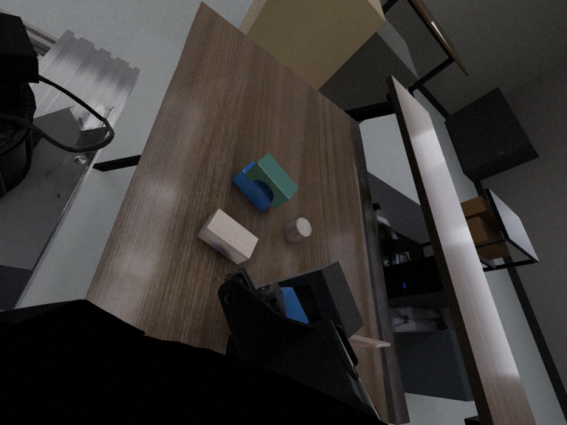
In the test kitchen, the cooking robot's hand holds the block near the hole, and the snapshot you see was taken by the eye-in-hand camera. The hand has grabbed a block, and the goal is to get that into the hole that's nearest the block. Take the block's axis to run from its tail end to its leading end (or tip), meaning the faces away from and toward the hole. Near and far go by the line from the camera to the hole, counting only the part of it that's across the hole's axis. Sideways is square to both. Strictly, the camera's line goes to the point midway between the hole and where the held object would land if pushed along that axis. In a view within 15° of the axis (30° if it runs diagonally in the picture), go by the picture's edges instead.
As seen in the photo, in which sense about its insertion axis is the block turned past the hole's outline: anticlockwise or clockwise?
clockwise

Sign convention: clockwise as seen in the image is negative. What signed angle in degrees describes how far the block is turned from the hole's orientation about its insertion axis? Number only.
-7

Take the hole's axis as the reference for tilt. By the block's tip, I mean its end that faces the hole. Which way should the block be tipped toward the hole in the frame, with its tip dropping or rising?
dropping

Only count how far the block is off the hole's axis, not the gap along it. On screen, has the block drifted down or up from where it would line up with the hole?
Up

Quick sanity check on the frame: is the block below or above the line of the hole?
Above

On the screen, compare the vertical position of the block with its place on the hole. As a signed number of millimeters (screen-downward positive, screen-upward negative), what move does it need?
+9.3 mm
